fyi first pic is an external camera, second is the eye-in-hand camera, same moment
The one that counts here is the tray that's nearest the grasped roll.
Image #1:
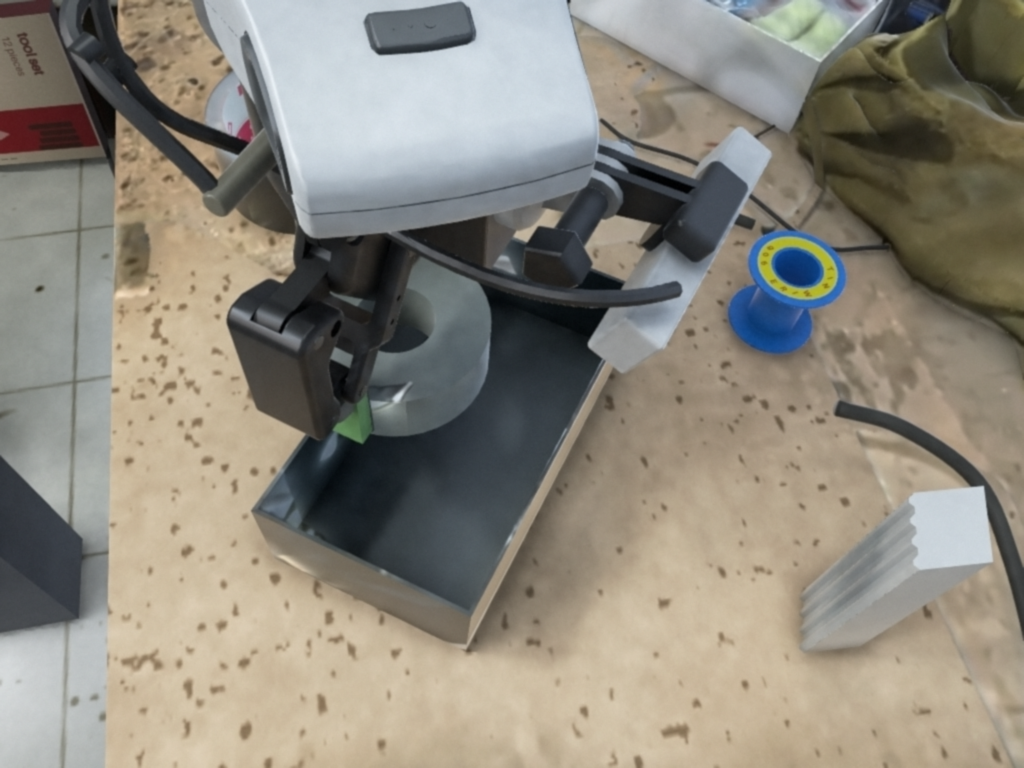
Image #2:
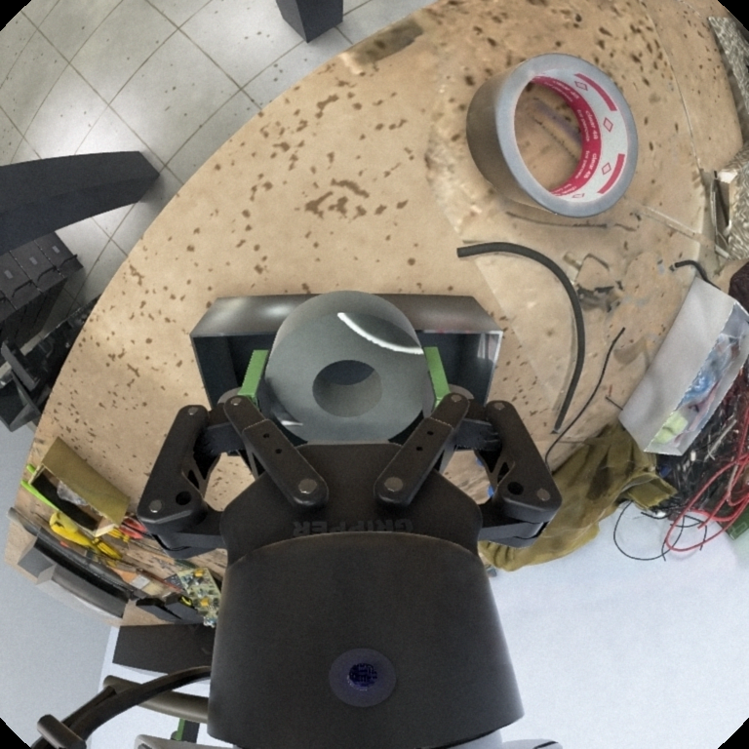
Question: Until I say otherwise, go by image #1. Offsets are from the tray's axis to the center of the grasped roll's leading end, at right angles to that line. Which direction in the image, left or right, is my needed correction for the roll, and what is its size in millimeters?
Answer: Right, 29.5 mm
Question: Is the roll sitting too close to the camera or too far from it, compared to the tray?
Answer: Too far
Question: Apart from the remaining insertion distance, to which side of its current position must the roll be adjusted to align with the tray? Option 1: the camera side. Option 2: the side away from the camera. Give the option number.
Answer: 1
